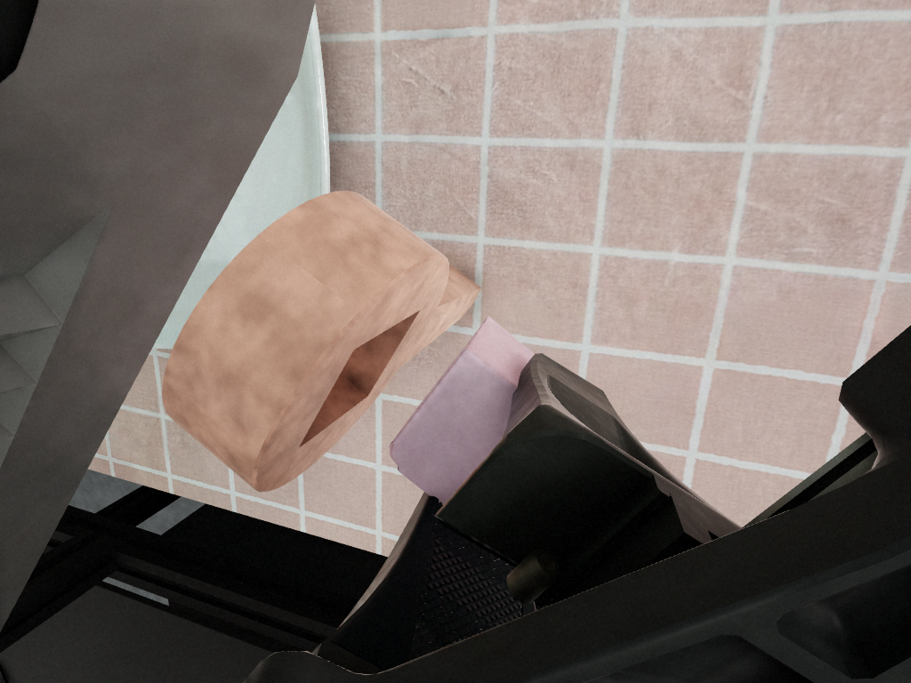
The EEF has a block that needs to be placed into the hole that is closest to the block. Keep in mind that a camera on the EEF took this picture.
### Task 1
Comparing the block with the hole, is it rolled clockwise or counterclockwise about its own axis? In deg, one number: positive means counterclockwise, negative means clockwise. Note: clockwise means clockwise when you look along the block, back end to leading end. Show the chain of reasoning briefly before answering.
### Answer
Across its leading end, its midline runs from [399, 431] to [480, 327]
Matched to the hole, that would run from [403, 426] to [477, 331]
So it's rolled about 10° clockwise
So: -10
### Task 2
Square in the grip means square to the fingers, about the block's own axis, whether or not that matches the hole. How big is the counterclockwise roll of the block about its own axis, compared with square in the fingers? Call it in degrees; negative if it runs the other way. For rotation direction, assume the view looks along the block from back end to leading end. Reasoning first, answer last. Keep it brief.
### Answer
Across its leading end, its midline runs from [399, 431] to [480, 327]
Square in the fingers, that would run from [402, 427] to [478, 330]
So it's rolled about 9° clockwise
So: -9
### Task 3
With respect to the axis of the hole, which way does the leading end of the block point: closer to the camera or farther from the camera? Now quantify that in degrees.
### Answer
7 degrees closer
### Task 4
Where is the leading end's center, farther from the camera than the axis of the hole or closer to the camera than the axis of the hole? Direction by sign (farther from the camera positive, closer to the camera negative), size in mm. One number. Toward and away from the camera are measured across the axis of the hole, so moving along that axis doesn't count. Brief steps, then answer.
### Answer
Leading end at [438, 381], hole at [362, 375]
Gap along the axis ≈ 20.2 mm
Pushed straight in, it lands at [377, 333]
Its miss has a component of 14.5 px closer to the camera
Scale that way ≈ 0.86 px/mm
Offset = 14.5 / 0.86 = 16.9 mm
So: -16.9
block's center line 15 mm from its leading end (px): [485, 417]
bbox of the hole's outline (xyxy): [298, 310, 420, 448]
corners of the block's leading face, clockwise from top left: [488, 315], [469, 342], [379, 457], [415, 409]
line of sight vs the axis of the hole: 77 degrees
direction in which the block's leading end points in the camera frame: [-0.79, -0.61, 0.01]
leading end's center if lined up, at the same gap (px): [417, 419]
